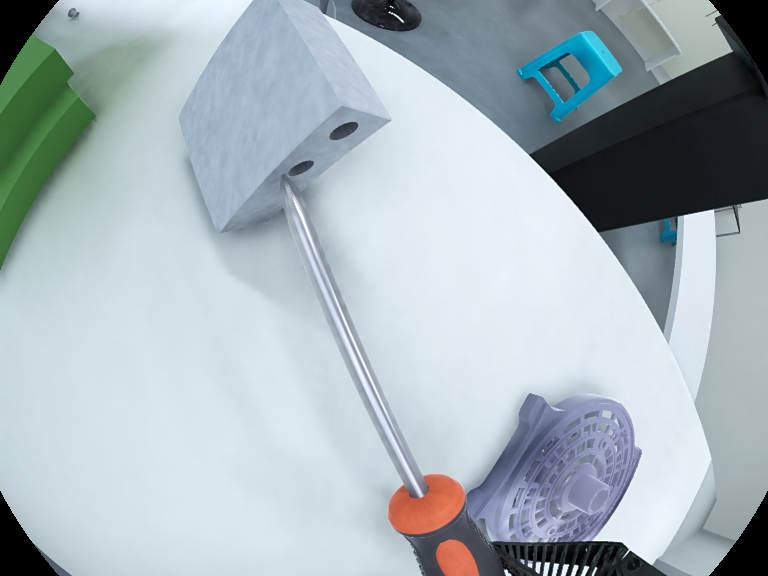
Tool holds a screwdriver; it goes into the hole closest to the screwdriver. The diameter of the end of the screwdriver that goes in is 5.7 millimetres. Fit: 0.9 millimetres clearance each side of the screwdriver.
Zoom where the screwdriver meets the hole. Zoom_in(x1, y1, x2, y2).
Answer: zoom_in(210, 110, 390, 290)
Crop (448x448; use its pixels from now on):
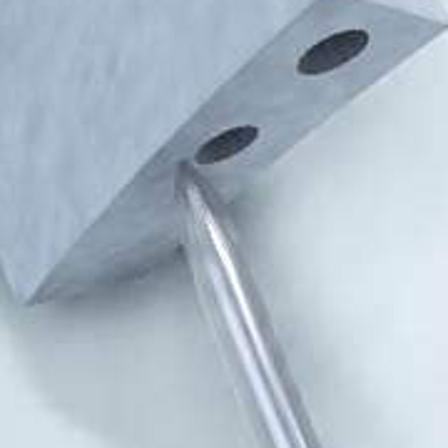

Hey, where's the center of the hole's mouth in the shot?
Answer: (226, 145)

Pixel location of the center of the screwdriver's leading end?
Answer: (182, 163)

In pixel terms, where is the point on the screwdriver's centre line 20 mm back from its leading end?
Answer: (246, 339)

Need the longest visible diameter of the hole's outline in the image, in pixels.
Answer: 72 px

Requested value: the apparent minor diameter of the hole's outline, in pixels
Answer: 26 px

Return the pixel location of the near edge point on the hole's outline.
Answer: (221, 132)

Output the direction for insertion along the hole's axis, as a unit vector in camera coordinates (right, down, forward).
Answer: [-0.45, -0.89, -0.10]

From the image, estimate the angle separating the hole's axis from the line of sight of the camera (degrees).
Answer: 68.0°

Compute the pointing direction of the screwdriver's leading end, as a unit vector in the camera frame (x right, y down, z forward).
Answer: [-0.38, -0.92, -0.01]

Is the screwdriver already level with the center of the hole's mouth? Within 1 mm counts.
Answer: yes

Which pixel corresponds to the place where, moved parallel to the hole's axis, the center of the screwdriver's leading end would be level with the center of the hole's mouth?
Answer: (180, 157)

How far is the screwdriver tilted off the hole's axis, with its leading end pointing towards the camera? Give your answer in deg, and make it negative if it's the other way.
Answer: -4.7

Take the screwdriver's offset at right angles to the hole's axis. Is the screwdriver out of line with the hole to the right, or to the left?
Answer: left

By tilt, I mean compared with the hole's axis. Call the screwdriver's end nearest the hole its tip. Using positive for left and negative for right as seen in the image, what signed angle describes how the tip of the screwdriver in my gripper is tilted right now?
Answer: -4.8°

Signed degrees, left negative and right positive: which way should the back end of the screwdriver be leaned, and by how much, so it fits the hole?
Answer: +4.8°

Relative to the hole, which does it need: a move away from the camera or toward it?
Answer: away
